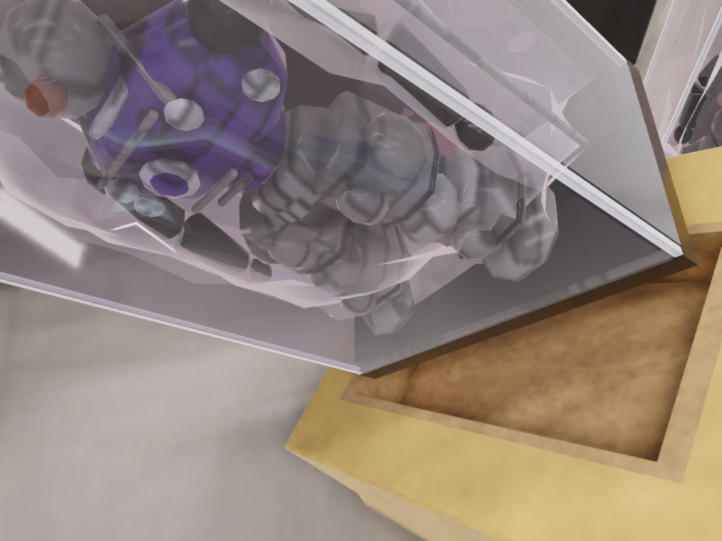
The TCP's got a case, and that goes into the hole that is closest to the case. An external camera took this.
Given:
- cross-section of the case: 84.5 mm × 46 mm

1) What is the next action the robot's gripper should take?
Tilt the case's rear end 14° to the right and 12° further from the camera, pivoting on its leading end. Twist it 20° clockwise, as seen from its rear end. Move the case 11.4 mm to the left and 11.7 mm nearer to the camera. Then guide it straight in.
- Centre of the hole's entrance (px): (503, 328)
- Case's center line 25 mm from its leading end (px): (415, 207)
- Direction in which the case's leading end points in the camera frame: [0.77, 0.29, 0.57]
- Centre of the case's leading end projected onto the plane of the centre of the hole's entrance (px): (517, 273)
